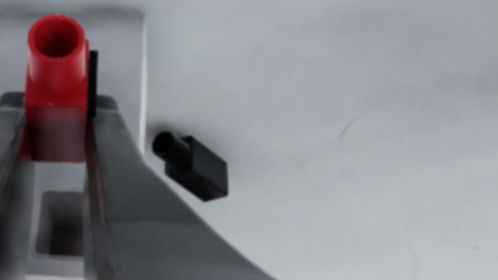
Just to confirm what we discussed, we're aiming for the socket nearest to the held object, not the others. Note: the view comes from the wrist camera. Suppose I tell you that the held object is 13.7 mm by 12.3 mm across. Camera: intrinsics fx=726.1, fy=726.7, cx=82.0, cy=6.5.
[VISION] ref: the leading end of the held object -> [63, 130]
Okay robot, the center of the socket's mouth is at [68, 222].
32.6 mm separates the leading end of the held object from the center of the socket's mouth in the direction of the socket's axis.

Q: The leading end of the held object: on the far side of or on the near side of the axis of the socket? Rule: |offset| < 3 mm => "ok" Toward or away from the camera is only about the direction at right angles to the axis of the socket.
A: far side
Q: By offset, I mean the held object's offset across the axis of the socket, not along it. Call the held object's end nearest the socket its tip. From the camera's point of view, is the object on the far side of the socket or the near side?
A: The far side
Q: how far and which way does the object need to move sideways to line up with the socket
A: 3.3 mm left
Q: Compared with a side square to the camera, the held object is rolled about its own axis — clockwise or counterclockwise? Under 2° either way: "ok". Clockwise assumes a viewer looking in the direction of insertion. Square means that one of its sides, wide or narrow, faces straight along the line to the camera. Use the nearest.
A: clockwise
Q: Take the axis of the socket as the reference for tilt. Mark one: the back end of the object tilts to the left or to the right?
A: right
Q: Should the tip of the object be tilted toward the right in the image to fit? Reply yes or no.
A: yes
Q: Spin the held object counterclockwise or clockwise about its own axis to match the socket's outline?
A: clockwise
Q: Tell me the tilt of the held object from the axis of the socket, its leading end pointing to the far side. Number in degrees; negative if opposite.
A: 5
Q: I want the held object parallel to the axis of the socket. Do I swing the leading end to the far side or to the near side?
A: near side
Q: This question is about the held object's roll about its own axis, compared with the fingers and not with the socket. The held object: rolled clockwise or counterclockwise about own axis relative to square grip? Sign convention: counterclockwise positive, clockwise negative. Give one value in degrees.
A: -1
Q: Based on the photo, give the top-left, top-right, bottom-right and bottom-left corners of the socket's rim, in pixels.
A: [42, 190], [101, 193], [96, 257], [34, 253]
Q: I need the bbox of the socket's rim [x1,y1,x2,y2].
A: [34, 190, 101, 257]
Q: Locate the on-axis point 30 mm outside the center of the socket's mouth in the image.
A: [53, 159]
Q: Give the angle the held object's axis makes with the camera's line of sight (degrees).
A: 26°
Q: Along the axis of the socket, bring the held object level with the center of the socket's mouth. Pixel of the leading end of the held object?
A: [78, 202]
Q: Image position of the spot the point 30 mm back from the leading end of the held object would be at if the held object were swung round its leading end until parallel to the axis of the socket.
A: [44, 38]
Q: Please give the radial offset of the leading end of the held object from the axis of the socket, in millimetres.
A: 5.4 mm
